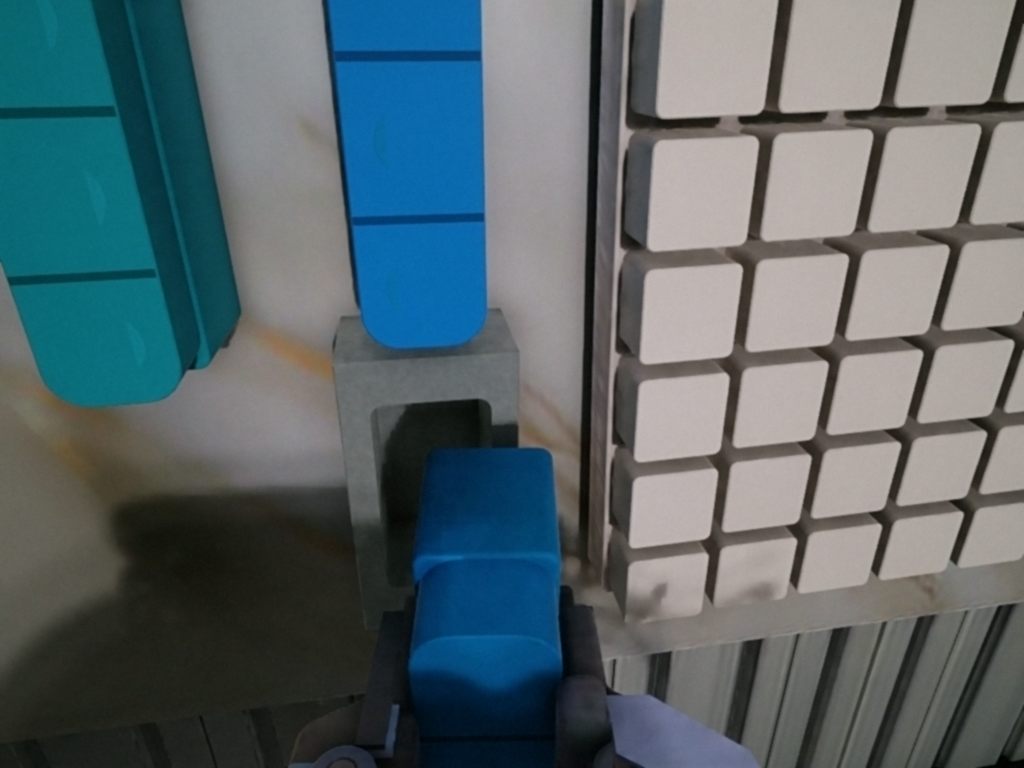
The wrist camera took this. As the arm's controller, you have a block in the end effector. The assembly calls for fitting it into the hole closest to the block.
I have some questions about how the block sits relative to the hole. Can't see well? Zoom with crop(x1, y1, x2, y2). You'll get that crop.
crop(160, 178, 750, 768)
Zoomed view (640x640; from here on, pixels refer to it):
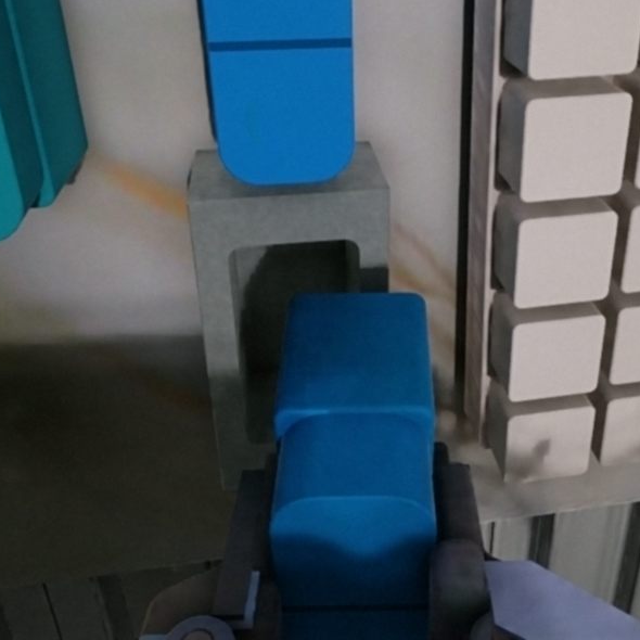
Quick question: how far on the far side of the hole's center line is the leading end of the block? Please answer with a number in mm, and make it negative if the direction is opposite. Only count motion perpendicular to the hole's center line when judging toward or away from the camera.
2
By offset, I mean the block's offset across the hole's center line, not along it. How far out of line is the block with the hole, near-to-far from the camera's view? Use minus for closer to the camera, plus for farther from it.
+2 mm
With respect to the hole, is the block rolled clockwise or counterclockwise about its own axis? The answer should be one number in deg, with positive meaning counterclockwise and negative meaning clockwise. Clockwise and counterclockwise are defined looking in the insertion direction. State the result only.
0.7
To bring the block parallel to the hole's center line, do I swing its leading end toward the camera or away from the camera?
Away
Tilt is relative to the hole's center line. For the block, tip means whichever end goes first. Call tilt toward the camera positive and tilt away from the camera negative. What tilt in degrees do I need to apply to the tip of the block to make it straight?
-3.2°
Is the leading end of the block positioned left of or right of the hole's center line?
Right
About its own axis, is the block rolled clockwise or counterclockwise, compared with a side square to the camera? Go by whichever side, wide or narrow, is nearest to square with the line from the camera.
Counterclockwise
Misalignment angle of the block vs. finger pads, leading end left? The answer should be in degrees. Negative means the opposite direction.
-0.2
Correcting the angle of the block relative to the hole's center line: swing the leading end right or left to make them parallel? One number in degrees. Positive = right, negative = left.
-8.7
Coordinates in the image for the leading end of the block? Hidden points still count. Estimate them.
x=359, y=395
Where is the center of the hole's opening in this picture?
x=299, y=348
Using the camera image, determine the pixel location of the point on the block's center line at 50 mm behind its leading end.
x=356, y=575
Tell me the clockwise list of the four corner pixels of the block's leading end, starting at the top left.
x=286, y=292, x=426, y=291, x=420, y=481, x=302, y=482
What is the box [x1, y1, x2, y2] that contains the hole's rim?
[226, 238, 361, 445]
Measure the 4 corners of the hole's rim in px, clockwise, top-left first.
x=226, y=247, x=359, y=238, x=361, y=432, x=246, y=445
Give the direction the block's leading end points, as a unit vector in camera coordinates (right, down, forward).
[-0.01, -0.50, 0.86]
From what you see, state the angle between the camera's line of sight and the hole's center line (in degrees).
35.6°
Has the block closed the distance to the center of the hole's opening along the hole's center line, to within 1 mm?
No
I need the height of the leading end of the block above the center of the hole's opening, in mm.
21 mm
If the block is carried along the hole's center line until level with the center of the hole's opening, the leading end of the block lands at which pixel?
x=349, y=346
